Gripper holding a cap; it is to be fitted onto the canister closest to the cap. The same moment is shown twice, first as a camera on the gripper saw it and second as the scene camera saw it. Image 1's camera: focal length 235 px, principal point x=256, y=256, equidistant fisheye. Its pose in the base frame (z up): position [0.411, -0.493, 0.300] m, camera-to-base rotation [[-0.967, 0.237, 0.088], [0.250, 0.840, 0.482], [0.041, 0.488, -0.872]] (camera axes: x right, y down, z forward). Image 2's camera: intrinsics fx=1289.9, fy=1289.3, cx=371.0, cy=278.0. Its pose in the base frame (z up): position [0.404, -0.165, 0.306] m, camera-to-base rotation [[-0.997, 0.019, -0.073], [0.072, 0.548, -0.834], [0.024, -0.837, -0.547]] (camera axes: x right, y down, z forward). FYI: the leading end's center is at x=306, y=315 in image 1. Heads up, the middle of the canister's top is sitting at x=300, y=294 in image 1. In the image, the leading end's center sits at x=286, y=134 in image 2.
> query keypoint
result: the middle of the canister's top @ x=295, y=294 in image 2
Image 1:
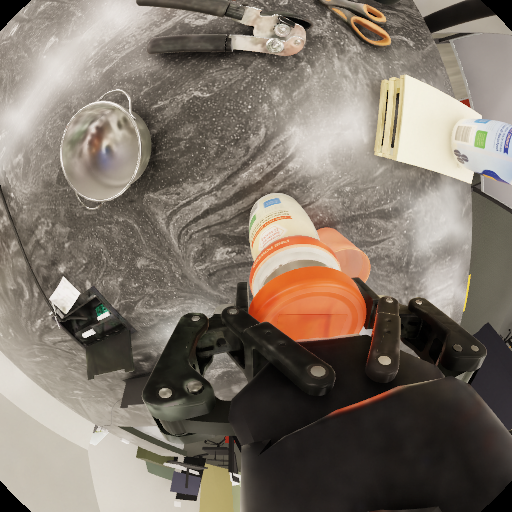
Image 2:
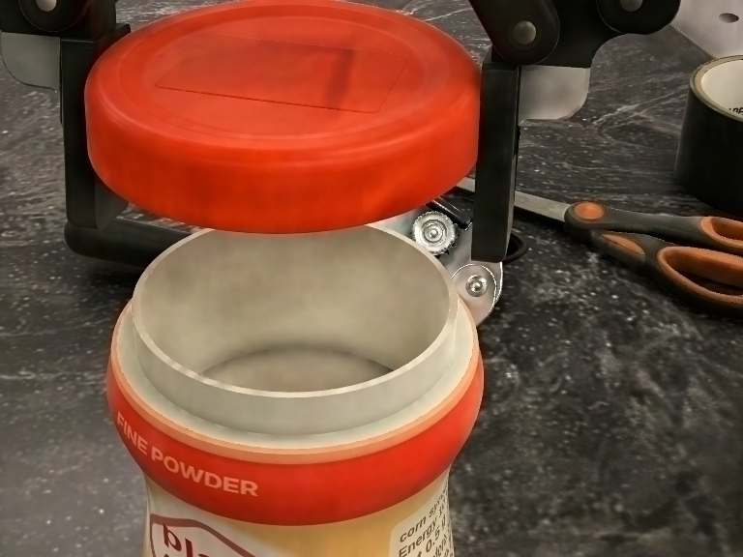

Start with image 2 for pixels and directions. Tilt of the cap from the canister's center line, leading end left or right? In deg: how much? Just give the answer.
1 degree right

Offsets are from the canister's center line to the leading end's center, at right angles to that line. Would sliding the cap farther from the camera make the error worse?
Yes

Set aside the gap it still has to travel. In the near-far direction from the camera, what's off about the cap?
It's too far from the camera.

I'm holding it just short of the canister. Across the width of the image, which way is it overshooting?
To the left.

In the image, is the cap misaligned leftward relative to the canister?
Yes
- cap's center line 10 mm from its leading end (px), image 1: x=309, y=326
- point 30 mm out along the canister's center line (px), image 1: x=308, y=322
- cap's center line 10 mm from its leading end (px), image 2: x=284, y=85
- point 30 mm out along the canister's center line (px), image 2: x=294, y=159
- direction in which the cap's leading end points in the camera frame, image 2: [-0.01, 0.84, 0.54]
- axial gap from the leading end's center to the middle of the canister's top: 31 mm
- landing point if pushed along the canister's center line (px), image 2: x=288, y=272
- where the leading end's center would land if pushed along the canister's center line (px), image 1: x=297, y=286

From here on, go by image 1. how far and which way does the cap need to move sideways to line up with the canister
1 mm right

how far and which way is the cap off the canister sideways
1 mm left
